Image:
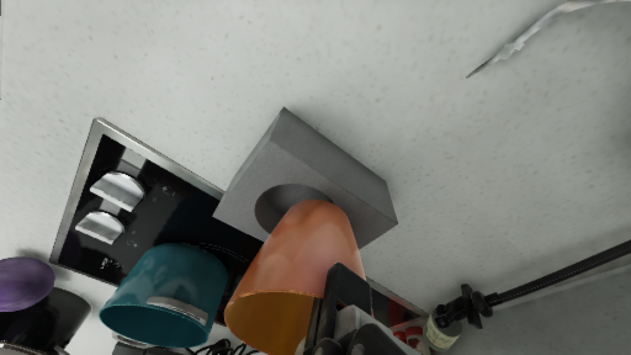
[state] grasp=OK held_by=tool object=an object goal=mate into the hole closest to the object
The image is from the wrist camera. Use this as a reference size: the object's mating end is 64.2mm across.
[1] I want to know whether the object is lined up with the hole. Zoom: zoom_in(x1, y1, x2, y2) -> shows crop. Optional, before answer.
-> zoom_in(220, 65, 510, 355)
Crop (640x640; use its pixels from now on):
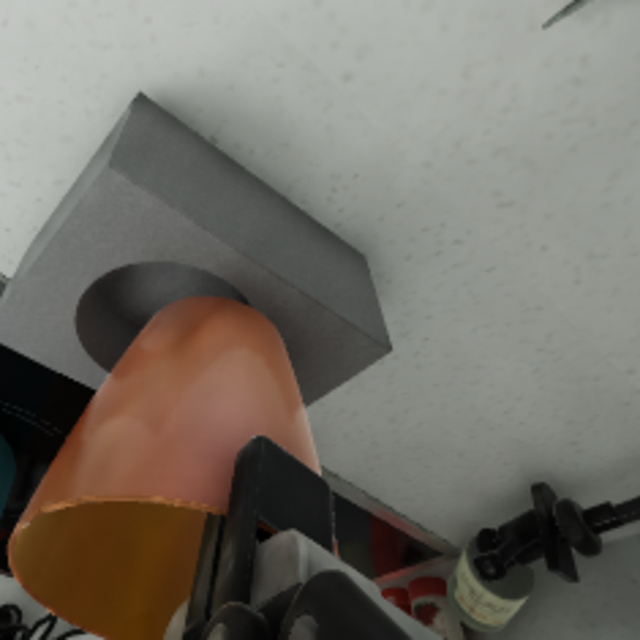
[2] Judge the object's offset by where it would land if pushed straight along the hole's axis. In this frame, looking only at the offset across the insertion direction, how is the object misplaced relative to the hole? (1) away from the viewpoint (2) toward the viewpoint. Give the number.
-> 1
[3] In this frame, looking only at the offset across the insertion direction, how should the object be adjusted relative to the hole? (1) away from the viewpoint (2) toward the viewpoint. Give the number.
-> 2
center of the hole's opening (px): [167, 333]
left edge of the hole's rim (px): [74, 323]
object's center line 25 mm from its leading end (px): [203, 406]
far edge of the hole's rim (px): [162, 391]
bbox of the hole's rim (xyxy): [74, 261, 259, 392]
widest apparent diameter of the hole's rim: 185 px
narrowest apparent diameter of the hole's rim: 129 px
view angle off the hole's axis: 47 deg
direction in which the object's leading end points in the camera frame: [0.13, -0.57, 0.81]
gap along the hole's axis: 2.5 mm
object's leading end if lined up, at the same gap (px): [166, 338]
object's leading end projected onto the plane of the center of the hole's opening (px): [214, 343]
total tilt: 5 deg
